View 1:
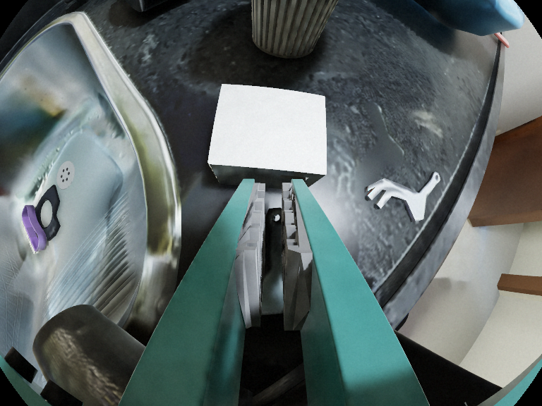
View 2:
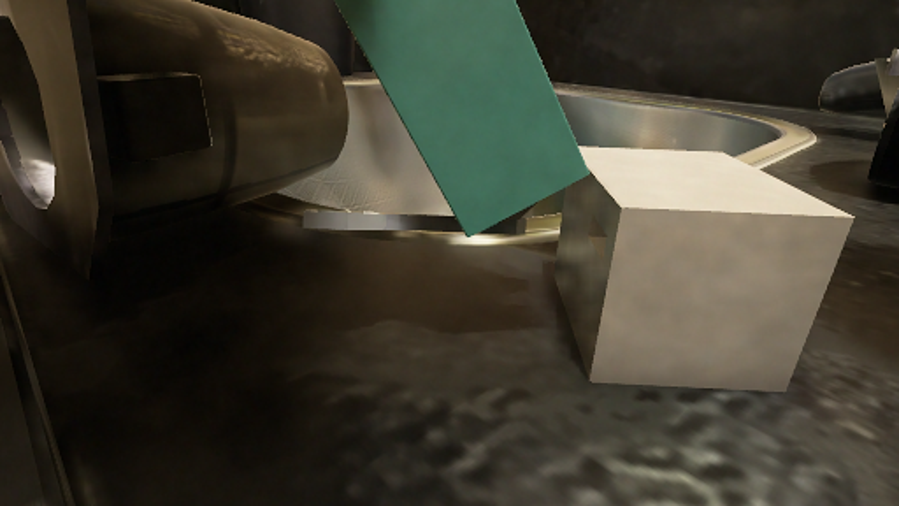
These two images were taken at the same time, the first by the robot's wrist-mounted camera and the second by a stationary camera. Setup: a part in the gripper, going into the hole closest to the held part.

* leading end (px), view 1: (277, 207)
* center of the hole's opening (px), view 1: (293, 177)
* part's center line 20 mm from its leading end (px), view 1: (274, 257)
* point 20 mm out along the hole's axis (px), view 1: (291, 226)
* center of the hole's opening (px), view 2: (597, 235)
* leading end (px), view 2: (525, 226)
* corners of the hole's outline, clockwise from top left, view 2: (592, 212), (606, 235), (602, 260), (588, 236)
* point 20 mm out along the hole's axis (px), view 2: (489, 231)
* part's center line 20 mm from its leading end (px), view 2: (424, 222)
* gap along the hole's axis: 12.7 mm
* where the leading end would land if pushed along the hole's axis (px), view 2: (589, 229)
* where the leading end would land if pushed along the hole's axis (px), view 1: (279, 176)
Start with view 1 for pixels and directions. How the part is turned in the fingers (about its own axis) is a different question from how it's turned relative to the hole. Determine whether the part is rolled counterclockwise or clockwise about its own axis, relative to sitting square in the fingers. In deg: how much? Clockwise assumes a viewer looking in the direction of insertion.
counterclockwise, 12.7°
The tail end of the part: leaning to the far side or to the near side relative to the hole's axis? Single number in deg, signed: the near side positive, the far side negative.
-0.3
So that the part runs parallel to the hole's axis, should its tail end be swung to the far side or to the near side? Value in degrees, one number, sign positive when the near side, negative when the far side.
0.3
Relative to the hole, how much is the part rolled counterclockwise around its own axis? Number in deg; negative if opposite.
19.2
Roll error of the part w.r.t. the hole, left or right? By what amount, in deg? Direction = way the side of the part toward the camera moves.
left, 19.2°
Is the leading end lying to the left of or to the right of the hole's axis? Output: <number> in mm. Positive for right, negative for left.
-5.8
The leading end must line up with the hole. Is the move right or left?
right
